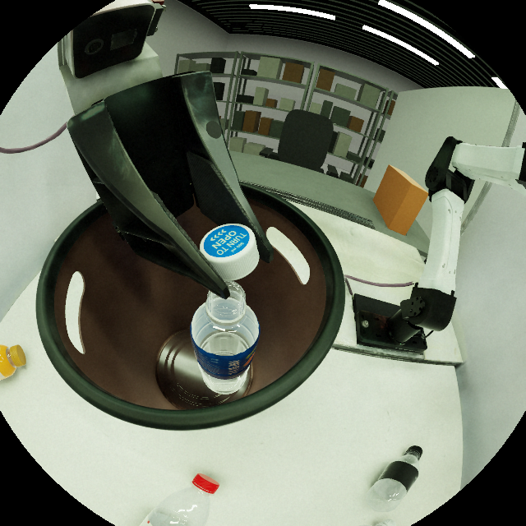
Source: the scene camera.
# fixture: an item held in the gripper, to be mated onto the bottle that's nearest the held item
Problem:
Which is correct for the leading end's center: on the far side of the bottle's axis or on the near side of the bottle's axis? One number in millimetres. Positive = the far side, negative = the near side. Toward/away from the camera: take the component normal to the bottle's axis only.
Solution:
-0.6
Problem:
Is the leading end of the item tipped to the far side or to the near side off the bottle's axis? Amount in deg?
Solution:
far side, 3.8 degrees
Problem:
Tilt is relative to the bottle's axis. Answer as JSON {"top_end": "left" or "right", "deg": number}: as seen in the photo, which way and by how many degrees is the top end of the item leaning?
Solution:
{"top_end": "left", "deg": 16.5}
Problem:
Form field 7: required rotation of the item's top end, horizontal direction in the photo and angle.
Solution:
Right, 16.5°
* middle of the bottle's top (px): [226, 293]
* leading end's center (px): [232, 259]
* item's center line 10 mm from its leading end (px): [228, 246]
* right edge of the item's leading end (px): [259, 256]
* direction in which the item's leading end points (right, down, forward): [0.11, 0.66, 0.74]
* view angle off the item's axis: 45.1 degrees
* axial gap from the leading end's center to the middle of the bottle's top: 32.7 mm
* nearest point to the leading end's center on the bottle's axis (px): [229, 258]
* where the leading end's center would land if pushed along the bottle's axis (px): [228, 293]
